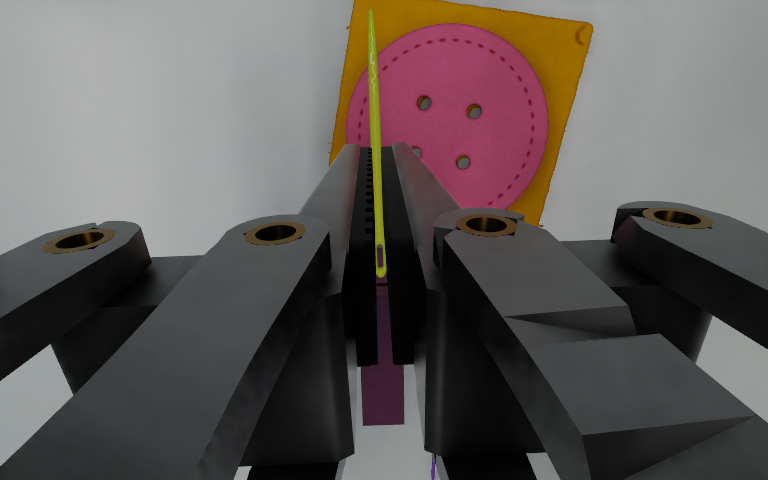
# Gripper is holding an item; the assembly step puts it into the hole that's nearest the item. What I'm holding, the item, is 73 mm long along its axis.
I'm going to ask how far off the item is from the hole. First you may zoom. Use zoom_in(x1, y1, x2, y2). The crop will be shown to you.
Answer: zoom_in(320, 170, 470, 320)
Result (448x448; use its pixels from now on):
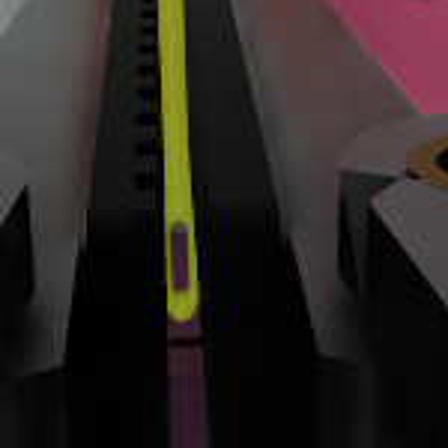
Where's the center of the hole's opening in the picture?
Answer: (190, 342)
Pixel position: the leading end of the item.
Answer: (181, 319)
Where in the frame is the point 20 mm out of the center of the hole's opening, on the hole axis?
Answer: (185, 163)
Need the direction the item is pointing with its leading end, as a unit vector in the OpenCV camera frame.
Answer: [0.03, 0.88, 0.48]
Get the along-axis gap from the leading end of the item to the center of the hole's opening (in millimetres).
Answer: 5 mm
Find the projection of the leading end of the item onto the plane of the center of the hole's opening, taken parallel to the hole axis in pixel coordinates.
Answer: (182, 361)
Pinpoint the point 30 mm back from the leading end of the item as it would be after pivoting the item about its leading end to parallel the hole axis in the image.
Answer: (174, 29)
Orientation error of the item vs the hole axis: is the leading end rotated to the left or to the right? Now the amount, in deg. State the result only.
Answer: Right, 1 deg
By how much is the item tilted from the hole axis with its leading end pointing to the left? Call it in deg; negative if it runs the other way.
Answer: -1
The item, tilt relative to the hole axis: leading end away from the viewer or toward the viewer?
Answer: Away
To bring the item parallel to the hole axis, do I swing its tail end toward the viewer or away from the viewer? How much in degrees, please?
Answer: Away, 16 deg
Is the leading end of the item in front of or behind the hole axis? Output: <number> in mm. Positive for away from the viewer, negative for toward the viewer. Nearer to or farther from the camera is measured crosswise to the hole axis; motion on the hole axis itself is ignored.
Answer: -6
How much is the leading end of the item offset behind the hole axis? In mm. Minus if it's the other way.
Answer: -6
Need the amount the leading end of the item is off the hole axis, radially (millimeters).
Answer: 6 mm
